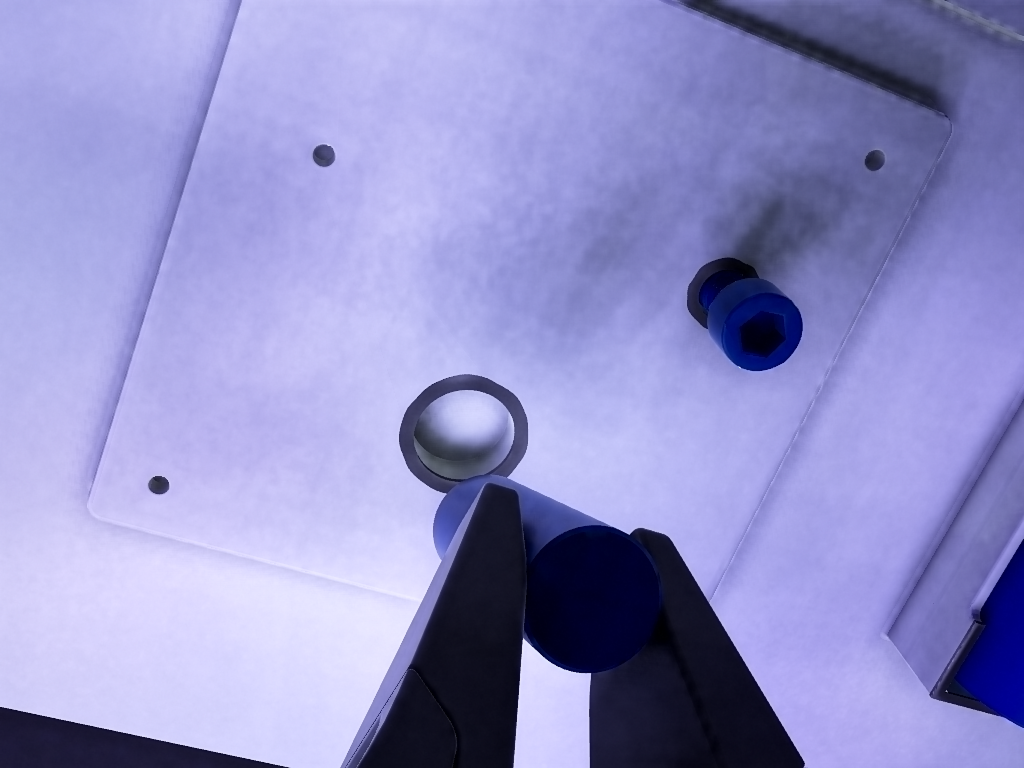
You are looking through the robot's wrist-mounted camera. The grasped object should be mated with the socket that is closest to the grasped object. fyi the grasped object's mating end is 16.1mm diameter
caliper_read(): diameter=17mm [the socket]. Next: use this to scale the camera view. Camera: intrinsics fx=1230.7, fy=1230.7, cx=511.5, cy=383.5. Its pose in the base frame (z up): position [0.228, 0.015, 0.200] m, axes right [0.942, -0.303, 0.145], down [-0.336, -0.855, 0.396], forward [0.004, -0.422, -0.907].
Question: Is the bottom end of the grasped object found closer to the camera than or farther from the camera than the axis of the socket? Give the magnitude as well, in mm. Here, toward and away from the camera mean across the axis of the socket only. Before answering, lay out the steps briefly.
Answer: Leading end at (486, 528), socket at (464, 436)
Gap along the axis ≈ 29.8 mm
Pushed straight in, it lands at (463, 439)
Its miss has a component of 2.4 px farther from the camera
Scale that way ≈ 5.32 px/mm
Offset = 2.4 / 5.32 = 0.5 mm
Answer: farther, 0.5 mm

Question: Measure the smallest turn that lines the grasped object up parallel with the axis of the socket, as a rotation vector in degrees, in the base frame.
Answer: [17, -13, 0]

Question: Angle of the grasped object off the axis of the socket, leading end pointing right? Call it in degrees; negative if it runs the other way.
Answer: -11

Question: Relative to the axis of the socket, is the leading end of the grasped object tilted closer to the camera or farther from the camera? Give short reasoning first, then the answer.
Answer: Leading end at (486, 528)
30 mm back along its center line: (543, 567)
If it were straight, that would be at (516, 650)
The difference has a component of 64.0 px closer to the camera
At about 6.75 px/mm, that's 64.0 / 6.75 = 9.5 mm
Its tail end leans asin(9.5 / 30) = 18° that way, so its leading end points farther from the camera
Answer: farther

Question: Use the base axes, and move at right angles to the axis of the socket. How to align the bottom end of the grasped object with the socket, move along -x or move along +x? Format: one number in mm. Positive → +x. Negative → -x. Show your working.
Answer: Move right ≈ 0.3 mm, along [0.99, -0.10, 0.00]
Move farther from the camera ≈ -0.5 mm, along [-0.10, -0.99, 0.00]
x: 0.3 × 0.99 + -0.5 × -0.1 = 0.3 mm
Answer: 0.3

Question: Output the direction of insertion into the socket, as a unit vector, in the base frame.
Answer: [0.00, 0.00, -1.00]
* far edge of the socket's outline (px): (475, 480)
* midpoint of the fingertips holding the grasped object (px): (546, 529)
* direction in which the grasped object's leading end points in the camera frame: [-0.25, -0.04, 0.97]
